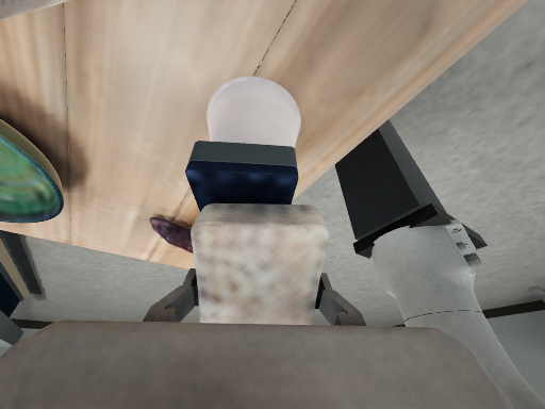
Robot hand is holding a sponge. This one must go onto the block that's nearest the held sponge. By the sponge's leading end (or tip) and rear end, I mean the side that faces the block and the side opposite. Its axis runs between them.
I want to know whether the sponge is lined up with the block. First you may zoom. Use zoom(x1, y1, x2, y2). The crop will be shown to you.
zoom(120, 80, 430, 390)
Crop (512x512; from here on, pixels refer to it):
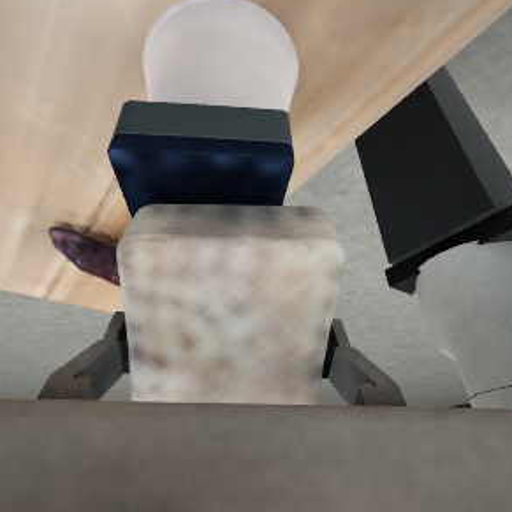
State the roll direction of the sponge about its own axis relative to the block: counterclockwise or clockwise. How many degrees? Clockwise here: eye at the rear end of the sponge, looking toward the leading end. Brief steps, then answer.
Across its leading end, its midline runs from [141, 323] to [312, 325]
Matched to the block, that would run from [141, 323] to [312, 325]
So it's rolled about 0°
Final answer: 0°
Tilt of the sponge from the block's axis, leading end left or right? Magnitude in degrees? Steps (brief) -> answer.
Leading end at [228, 324]
20 mm back along its center line: [226, 361]
If it were straight, that would be at [226, 373]
The difference has a component of 0.9 px left
At about 2.53 px/mm, that's 0.9 / 2.53 = 0.4 mm
Its rear end leans asin(0.4 / 20) = 1° that way, so its leading end points right
Final answer: right, 1°
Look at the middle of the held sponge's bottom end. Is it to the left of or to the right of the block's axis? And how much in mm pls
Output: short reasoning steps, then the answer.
Leading end at [228, 324], block at [208, 253]
Gap along the axis ≈ 29.5 mm
Pushed straight on, it lands at [229, 264]
Its miss has a component of 21.7 px right
Scale that way ≈ 2.11 px/mm
Offset = 21.7 / 2.11 = 10.3 mm
Final answer: right, 10.3 mm
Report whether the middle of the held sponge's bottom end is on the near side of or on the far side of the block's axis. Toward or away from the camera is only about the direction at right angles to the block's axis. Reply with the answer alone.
far side
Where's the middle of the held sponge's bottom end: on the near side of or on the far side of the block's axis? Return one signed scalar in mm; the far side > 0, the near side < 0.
9.8
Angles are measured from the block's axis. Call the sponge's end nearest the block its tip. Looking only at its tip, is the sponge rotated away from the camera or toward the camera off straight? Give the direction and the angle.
Away from the camera, 27°
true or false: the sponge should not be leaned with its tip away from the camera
true
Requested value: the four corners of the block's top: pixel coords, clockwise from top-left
[104, 149], [297, 156], [263, 308], [158, 307]
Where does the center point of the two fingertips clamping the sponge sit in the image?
[229, 324]
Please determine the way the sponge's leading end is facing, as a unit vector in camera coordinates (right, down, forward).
[-0.04, -0.43, 0.90]
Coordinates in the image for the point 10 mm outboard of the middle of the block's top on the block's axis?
[207, 272]
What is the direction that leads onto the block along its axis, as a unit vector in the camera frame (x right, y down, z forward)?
[-0.01, -0.79, 0.62]
